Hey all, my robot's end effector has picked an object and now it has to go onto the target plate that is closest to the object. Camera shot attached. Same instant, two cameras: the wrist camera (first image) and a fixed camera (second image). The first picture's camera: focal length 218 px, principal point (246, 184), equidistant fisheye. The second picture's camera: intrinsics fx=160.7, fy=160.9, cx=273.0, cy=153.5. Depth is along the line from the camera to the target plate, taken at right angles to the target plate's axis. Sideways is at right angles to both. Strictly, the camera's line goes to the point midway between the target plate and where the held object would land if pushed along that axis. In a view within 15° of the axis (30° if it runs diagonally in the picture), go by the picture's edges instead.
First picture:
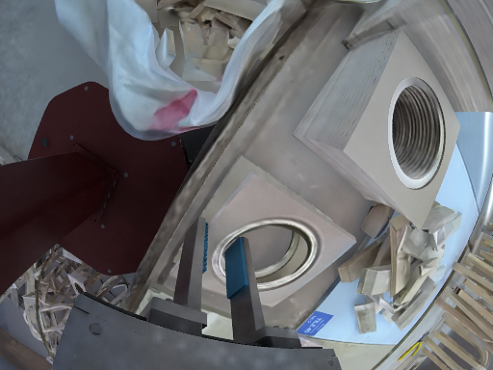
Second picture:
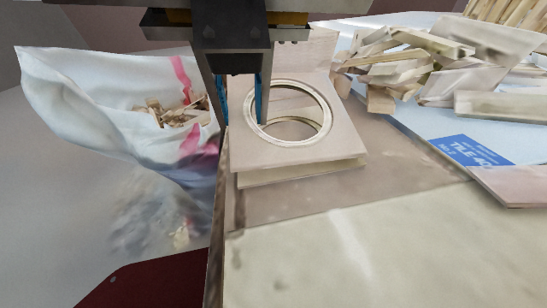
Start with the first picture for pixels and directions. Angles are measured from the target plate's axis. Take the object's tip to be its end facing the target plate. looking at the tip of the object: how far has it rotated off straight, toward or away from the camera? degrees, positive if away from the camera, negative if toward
-14.3°

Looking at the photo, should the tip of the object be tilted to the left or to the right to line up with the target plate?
To the left.
